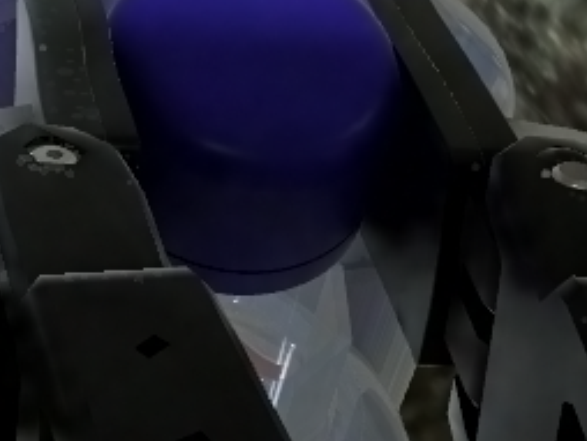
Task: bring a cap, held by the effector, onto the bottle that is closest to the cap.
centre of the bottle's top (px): (242, 293)
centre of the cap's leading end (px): (221, 175)
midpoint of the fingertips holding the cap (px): (210, 67)
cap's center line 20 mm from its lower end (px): (254, 45)
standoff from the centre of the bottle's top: 11 mm
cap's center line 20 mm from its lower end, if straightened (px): (251, 41)
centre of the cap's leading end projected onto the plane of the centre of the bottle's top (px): (206, 242)
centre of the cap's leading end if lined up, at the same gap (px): (258, 226)
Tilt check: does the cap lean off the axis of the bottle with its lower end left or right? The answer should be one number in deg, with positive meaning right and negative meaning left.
-1.2
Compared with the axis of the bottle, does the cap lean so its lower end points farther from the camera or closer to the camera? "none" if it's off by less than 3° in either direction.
none
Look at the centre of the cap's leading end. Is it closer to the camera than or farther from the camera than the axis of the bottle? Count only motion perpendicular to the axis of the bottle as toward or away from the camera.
farther
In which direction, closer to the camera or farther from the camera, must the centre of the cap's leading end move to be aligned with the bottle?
closer
